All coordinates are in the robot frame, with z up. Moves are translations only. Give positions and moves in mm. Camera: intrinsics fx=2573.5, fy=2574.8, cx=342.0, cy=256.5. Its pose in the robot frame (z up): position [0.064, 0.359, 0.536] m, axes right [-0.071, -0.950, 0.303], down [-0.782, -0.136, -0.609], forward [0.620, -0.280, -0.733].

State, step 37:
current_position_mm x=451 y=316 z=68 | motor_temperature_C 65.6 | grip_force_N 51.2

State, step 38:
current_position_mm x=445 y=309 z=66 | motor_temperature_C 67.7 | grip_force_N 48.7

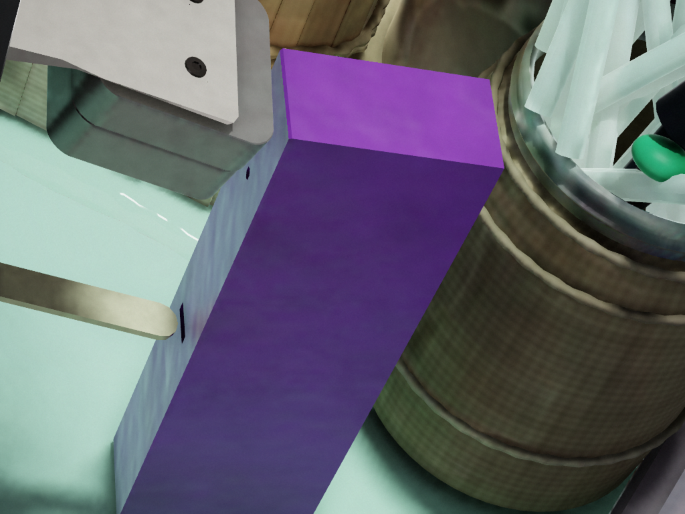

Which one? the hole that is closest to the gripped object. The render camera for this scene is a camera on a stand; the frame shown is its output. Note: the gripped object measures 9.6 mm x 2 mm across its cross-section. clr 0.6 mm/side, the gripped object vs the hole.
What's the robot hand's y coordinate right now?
309

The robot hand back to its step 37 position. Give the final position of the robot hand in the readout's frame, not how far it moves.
x=451 y=316 z=68

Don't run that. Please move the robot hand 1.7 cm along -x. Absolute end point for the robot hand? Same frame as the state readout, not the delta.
x=428 y=309 z=66
